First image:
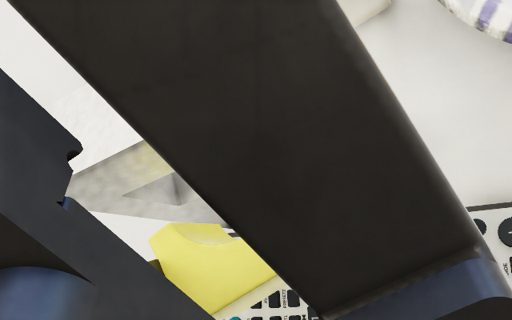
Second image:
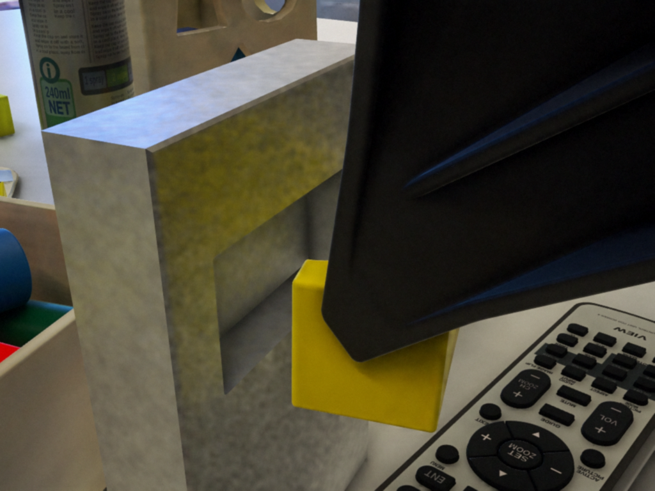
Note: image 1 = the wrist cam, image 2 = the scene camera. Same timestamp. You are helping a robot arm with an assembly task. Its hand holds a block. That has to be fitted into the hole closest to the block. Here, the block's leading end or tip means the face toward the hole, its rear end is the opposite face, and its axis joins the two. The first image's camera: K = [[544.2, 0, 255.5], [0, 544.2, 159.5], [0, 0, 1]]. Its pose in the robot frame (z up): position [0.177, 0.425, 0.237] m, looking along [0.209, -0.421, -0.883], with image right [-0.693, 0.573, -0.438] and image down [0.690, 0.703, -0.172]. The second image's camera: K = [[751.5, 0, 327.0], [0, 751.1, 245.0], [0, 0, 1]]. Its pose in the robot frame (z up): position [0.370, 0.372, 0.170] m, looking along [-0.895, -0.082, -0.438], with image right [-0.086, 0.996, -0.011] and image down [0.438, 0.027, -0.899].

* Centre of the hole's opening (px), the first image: (230, 166)
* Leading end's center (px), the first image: (244, 189)
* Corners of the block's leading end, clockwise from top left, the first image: (145, 238), (304, 127), (338, 143), (198, 237)
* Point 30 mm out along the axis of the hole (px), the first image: (256, 260)
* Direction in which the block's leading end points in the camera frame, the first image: [-0.45, -0.83, 0.33]
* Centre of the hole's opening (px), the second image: (295, 265)
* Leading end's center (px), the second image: (330, 274)
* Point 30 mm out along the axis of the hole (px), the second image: (418, 293)
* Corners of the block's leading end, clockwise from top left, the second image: (364, 166), (359, 269), (289, 407), (289, 281)
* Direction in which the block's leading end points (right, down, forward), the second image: [-0.96, -0.15, 0.23]
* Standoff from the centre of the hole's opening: 8.2 mm
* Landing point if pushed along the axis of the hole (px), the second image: (299, 267)
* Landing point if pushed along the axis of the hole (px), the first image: (237, 165)
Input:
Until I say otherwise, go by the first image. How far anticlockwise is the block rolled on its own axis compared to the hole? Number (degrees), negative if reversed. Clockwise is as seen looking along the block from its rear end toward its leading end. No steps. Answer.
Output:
1
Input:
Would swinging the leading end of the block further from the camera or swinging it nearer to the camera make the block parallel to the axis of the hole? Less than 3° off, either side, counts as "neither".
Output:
neither
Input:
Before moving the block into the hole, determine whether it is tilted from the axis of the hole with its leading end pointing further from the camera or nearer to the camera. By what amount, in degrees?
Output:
Further, 2°
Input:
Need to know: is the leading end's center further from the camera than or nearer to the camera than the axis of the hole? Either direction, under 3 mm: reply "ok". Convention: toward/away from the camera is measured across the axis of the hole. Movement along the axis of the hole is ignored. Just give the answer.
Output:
ok
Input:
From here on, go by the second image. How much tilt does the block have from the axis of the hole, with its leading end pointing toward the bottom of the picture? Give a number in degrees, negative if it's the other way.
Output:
3
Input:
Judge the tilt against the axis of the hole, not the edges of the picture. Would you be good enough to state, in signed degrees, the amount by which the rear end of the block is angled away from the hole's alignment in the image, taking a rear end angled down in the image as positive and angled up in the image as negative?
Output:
-3°
